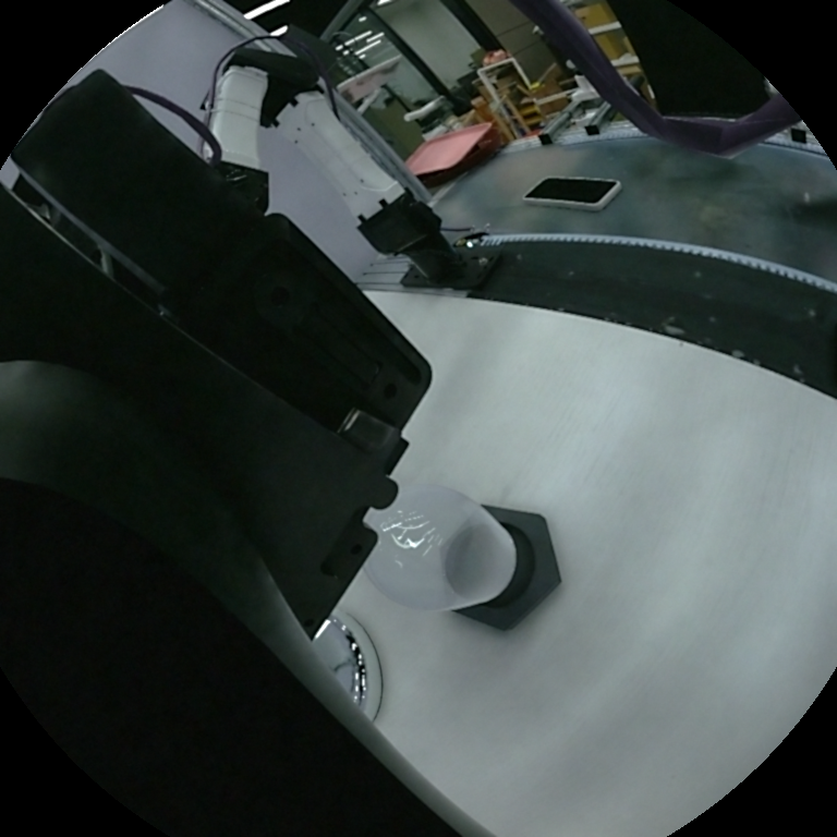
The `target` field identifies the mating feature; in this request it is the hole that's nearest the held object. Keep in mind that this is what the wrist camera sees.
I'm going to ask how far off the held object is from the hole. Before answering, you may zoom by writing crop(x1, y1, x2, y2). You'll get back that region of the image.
crop(330, 460, 570, 700)
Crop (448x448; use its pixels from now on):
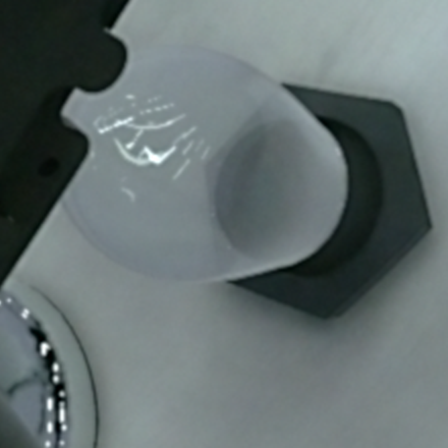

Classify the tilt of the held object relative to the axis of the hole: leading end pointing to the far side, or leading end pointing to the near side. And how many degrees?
Near side, 2.8 degrees

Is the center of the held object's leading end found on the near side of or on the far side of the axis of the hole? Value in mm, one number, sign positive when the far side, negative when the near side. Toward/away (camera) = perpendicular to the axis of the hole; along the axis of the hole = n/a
+9.1

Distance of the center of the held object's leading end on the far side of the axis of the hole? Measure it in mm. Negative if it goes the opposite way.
+9.1
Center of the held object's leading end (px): [275, 189]
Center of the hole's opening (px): [302, 195]
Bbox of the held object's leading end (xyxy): [210, 115, 347, 266]
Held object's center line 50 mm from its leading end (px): [200, 168]
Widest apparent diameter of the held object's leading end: 155 px
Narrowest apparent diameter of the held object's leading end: 133 px
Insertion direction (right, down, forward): [0.60, 0.46, 0.66]
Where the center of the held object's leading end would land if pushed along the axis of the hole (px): [283, 191]
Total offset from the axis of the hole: 9.1 mm
